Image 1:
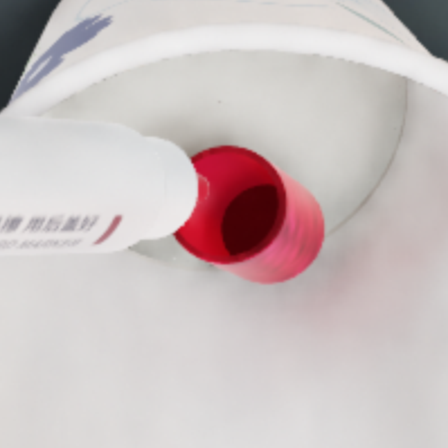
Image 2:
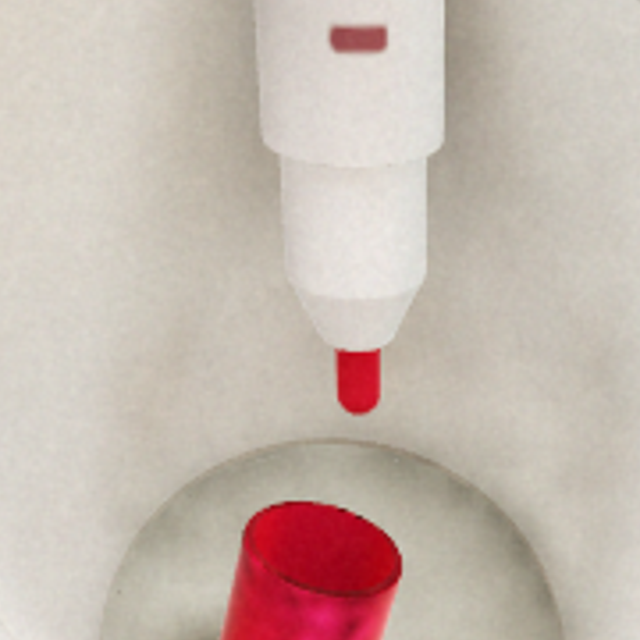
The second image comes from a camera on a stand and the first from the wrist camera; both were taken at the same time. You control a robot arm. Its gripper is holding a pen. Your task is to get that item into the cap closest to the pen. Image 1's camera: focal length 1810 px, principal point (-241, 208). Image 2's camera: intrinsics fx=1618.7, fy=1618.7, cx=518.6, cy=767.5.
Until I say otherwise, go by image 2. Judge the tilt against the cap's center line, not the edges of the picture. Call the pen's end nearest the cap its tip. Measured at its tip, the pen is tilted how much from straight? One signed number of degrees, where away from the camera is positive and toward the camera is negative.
-2°
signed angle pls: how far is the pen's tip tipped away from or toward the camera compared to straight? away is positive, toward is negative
-2°
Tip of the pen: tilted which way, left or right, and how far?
14° to the right
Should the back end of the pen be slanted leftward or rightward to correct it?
It should be slanted rightward.
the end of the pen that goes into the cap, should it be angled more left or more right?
left
